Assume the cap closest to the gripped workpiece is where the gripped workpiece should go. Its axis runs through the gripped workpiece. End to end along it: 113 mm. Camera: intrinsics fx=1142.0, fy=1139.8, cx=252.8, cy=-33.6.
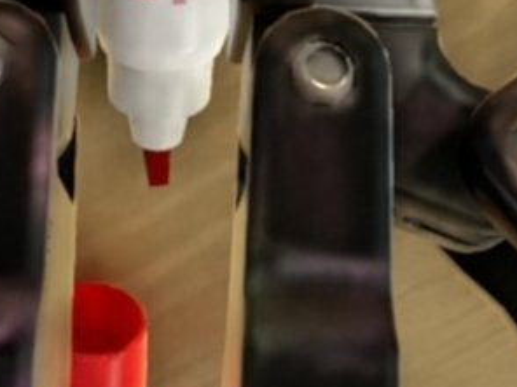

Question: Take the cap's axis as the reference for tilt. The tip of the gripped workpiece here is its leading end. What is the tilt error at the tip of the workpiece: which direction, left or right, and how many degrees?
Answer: Right, 4°

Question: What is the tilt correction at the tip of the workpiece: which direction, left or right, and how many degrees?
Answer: Left, 4°

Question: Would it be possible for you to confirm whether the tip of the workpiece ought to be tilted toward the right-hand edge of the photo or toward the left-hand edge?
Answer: It ought to be tilted toward the left-hand edge.

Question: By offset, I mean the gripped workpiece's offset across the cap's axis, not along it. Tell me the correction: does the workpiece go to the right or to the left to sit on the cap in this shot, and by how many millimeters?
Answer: To the left, 6.8 millimeters
